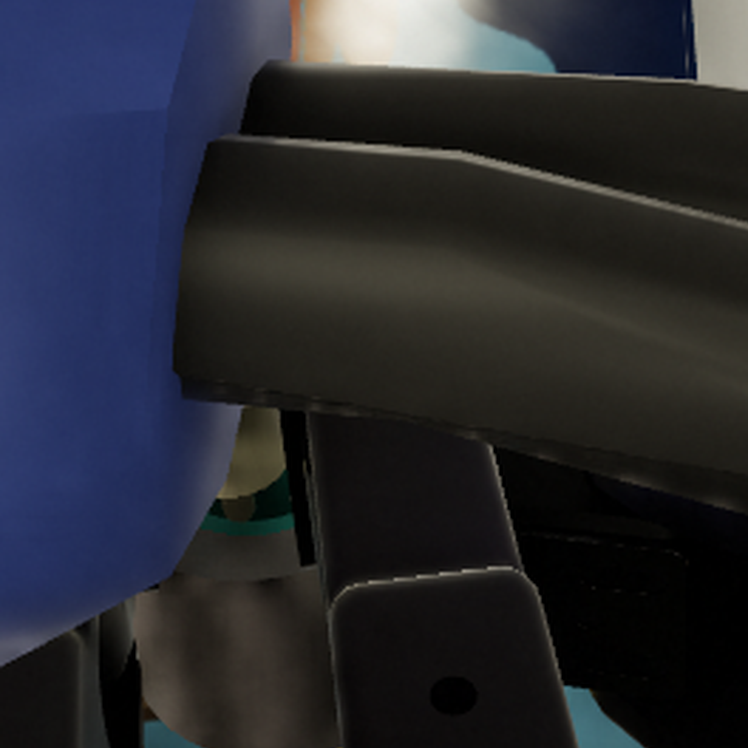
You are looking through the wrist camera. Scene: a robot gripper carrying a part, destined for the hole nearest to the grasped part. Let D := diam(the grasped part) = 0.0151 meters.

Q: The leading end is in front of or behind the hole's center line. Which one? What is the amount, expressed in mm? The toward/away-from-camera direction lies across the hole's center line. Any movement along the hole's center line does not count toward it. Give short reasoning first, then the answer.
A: Leading end at x=240, y=518, hole at x=259, y=460
Gap along the axis ≈ 0.1 mm
Pushed straight in, it lands at x=240, y=519
Its miss has a component of 55.5 px toward the viewer
Scale that way ≈ 6.66 px/mm
Offset = 55.5 / 6.66 = 8.3 mm
So: in front, 8.3 mm
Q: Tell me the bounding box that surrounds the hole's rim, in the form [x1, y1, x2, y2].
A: [175, 404, 344, 521]
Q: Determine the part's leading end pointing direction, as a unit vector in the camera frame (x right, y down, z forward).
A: [0.11, 0.88, 0.45]
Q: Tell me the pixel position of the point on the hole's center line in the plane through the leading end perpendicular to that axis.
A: x=259, y=459
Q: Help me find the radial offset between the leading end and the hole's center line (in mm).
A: 8.8 mm
